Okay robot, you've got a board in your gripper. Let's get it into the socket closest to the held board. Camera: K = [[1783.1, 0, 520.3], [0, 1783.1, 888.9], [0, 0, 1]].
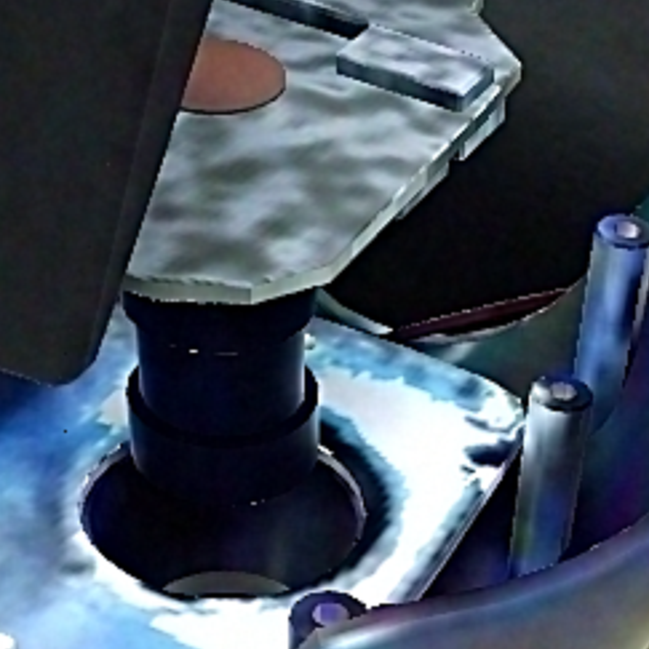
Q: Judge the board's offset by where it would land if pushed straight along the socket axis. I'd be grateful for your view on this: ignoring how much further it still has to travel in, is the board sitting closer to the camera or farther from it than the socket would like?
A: farther
